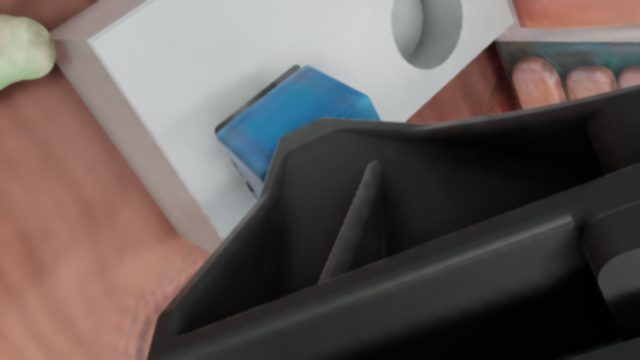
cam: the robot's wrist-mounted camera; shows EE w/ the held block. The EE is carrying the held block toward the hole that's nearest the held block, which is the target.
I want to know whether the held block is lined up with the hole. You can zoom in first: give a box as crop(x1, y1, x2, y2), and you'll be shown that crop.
crop(110, 0, 420, 310)
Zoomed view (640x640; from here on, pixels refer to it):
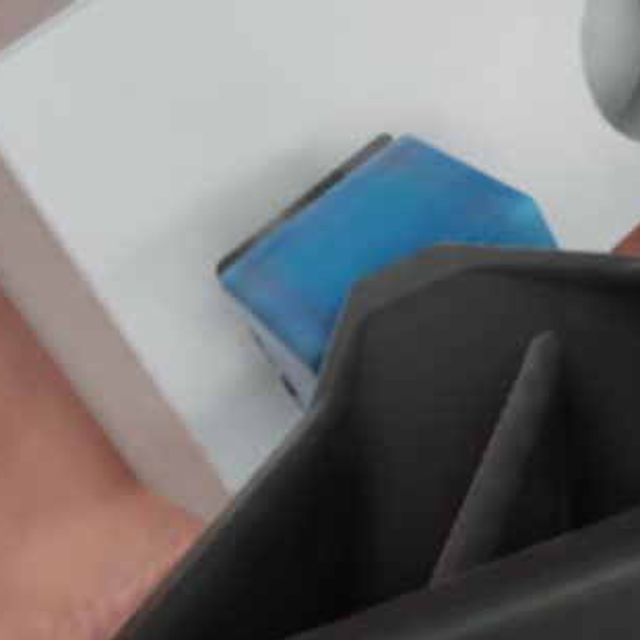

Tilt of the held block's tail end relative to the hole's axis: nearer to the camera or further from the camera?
Nearer

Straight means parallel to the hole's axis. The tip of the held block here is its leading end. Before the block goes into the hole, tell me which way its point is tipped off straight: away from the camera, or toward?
Away

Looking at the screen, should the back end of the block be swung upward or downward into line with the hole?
upward

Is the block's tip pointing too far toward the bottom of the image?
No

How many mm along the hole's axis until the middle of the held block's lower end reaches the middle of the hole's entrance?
5.9 mm

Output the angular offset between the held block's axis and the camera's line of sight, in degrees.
33°

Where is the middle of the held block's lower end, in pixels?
(366, 289)

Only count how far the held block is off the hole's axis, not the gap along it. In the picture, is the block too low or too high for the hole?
It's too high in the picture.

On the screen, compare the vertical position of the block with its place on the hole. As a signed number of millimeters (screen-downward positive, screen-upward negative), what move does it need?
+0.6 mm

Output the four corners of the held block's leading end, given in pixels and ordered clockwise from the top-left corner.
(210, 275), (405, 125), (504, 302), (330, 442)

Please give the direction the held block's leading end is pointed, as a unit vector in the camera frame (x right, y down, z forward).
[-0.47, -0.37, 0.80]

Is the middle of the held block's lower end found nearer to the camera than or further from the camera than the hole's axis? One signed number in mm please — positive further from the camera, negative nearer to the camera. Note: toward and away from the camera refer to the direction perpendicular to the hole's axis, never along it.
-2.7

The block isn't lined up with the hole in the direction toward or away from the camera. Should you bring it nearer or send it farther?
Farther

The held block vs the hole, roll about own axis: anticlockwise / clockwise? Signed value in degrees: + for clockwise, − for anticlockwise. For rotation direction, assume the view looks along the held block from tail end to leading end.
-5

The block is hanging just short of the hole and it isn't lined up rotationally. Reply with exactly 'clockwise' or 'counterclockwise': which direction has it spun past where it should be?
counterclockwise

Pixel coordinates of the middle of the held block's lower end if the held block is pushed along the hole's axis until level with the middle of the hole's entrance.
(342, 284)

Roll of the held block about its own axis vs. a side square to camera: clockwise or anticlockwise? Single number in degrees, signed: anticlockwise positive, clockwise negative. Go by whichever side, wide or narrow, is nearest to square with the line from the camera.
-17

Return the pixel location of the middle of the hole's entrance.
(357, 292)
